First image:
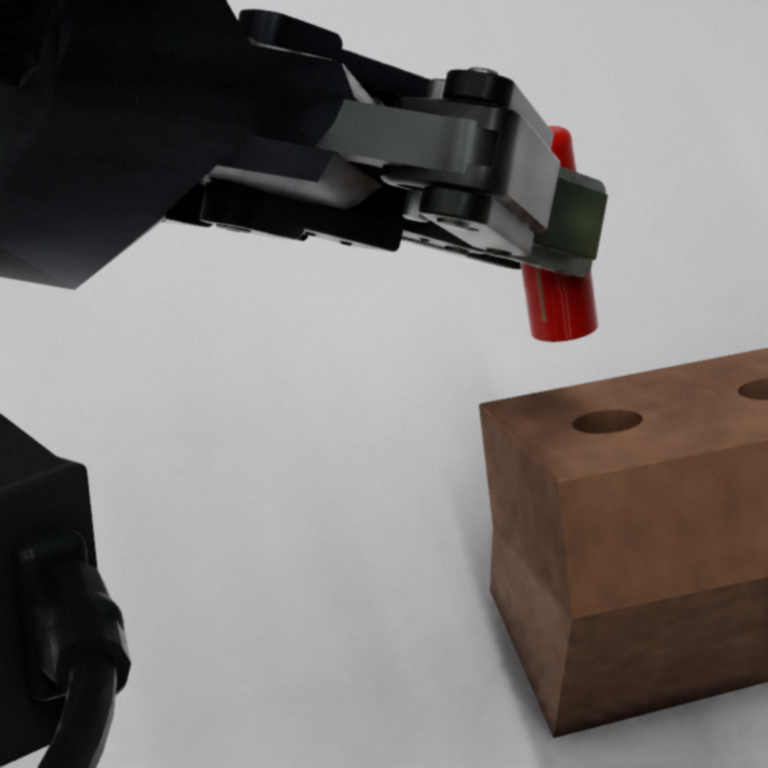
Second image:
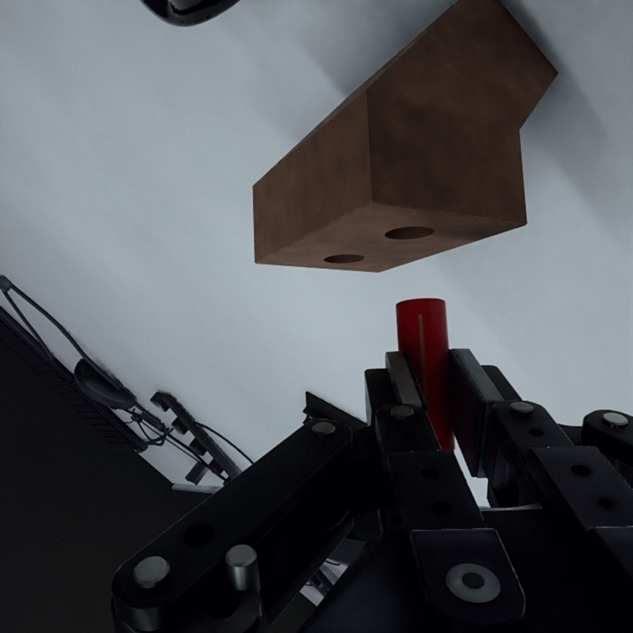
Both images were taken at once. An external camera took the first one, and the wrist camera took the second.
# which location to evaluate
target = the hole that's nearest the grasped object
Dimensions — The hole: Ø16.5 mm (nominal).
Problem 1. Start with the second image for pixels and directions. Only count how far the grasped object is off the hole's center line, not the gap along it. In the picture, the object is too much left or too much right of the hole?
Too much right

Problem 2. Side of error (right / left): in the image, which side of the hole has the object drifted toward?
Right

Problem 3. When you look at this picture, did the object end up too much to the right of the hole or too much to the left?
right

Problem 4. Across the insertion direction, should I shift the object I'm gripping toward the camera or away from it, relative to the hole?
I should shift it away from the camera.

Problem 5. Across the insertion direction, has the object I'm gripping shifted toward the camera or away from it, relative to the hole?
It has shifted toward the camera.

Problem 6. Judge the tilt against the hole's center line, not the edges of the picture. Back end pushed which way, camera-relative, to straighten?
Away from the camera.

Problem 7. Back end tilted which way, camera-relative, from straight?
Toward the camera.
